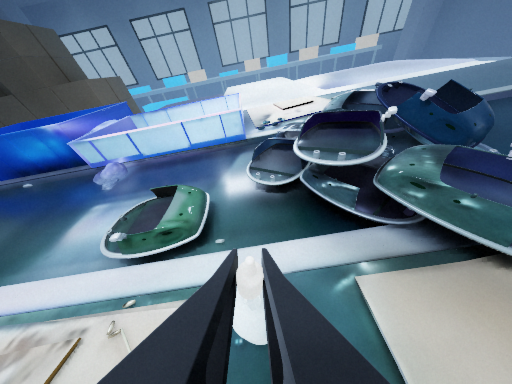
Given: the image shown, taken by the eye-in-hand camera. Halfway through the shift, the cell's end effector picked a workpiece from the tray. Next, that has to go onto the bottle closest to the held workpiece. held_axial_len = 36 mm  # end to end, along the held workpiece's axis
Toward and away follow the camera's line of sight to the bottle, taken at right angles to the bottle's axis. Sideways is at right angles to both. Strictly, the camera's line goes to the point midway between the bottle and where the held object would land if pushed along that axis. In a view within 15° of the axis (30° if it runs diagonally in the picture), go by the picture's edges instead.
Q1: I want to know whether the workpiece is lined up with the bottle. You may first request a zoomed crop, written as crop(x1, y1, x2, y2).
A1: crop(190, 240, 290, 340)
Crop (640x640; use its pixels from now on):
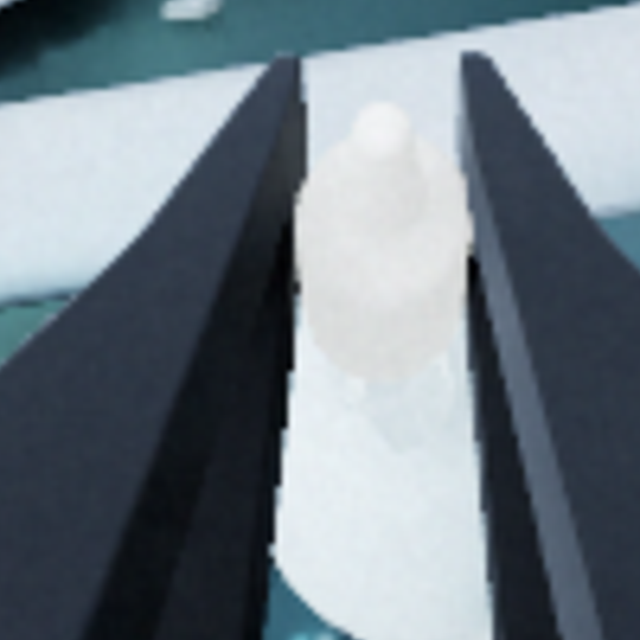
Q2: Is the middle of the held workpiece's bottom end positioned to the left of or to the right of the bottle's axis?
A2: right
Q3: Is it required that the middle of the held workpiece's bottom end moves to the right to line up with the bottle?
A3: no
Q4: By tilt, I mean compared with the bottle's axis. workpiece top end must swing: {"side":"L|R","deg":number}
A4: {"side":"L","deg":8}
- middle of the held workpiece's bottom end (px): [384, 285]
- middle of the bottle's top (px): [378, 349]
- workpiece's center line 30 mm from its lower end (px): [373, 154]
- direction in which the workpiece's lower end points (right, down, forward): [0.00, 0.76, 0.65]
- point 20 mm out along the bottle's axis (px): [342, 289]
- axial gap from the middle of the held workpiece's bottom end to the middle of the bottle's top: 17.8 mm
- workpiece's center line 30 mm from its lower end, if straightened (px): [320, 160]
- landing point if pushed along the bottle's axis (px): [411, 339]
